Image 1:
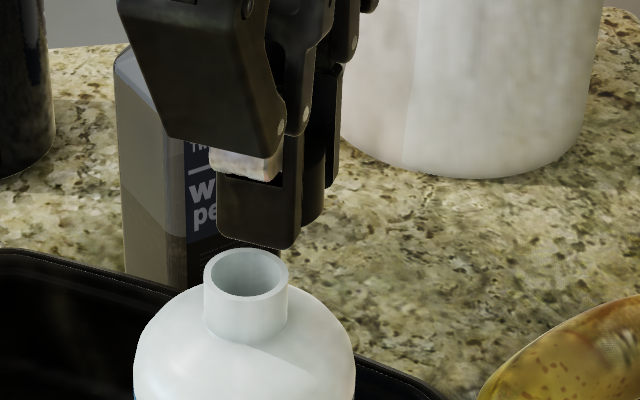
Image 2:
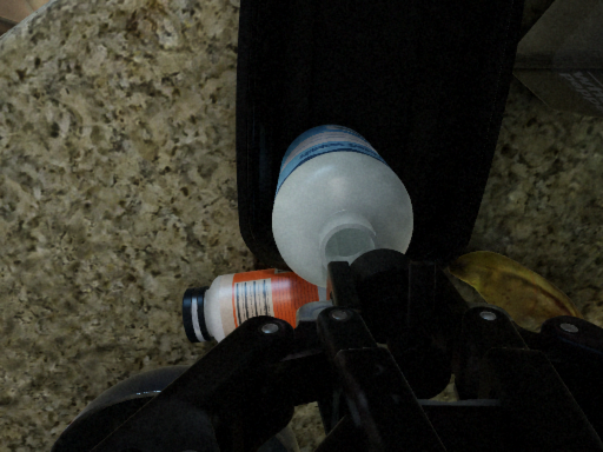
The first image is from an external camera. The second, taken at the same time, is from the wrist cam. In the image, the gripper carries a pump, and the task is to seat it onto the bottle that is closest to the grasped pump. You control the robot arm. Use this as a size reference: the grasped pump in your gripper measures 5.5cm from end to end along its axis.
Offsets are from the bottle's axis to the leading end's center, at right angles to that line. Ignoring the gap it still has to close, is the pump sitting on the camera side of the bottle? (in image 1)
No
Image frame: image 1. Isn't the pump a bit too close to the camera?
No
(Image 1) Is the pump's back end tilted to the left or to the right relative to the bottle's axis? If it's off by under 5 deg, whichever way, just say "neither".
neither
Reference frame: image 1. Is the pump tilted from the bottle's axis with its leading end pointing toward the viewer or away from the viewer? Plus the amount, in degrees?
toward, 1 deg
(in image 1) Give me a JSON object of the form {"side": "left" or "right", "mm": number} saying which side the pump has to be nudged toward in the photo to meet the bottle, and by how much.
{"side": "left", "mm": 7.8}
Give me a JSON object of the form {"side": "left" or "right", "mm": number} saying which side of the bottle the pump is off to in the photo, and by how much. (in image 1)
{"side": "right", "mm": 7.8}
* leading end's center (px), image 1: [274, 204]
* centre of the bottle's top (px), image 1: [246, 273]
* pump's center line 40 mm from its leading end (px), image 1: [275, 79]
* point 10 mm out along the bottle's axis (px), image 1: [246, 245]
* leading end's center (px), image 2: [381, 283]
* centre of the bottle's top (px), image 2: [350, 251]
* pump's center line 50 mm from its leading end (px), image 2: [415, 364]
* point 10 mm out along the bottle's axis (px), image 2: [352, 261]
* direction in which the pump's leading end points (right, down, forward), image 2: [-0.02, -0.30, 0.95]
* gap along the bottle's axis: 19.1 mm
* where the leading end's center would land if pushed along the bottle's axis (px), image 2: [373, 262]
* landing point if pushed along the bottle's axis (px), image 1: [273, 257]
